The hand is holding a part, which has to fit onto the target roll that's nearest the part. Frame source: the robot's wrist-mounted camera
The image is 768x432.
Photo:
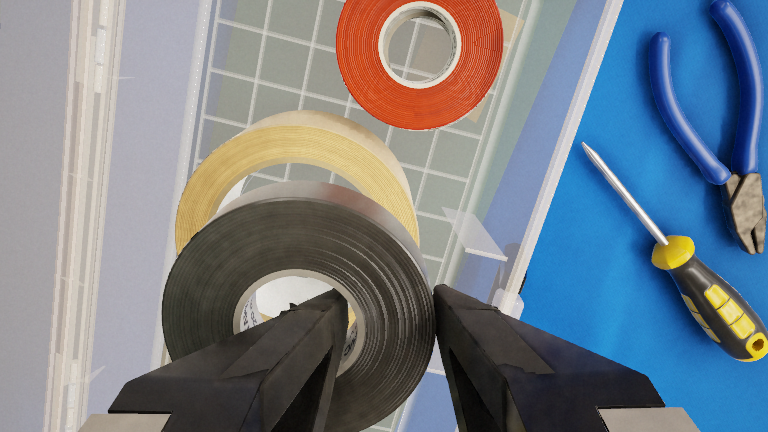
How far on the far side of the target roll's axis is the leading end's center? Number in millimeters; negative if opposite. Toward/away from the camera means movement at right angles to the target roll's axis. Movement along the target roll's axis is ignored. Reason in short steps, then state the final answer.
Leading end at (308, 298), target roll at (297, 246)
Gap along the axis ≈ 74.9 mm
Pushed straight on, it lands at (328, 222)
Its miss has a component of 32.5 px to the near side
Scale that way ≈ 2.08 px/mm
Offset = 32.5 / 2.08 = 15.6 mm
Answer: -15.6
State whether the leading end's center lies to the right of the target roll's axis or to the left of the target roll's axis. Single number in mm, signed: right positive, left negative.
9.7
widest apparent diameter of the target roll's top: 247 px
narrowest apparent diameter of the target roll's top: 227 px
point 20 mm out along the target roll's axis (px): (291, 263)
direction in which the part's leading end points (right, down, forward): [0.00, -0.30, 0.95]
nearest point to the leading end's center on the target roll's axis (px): (264, 331)
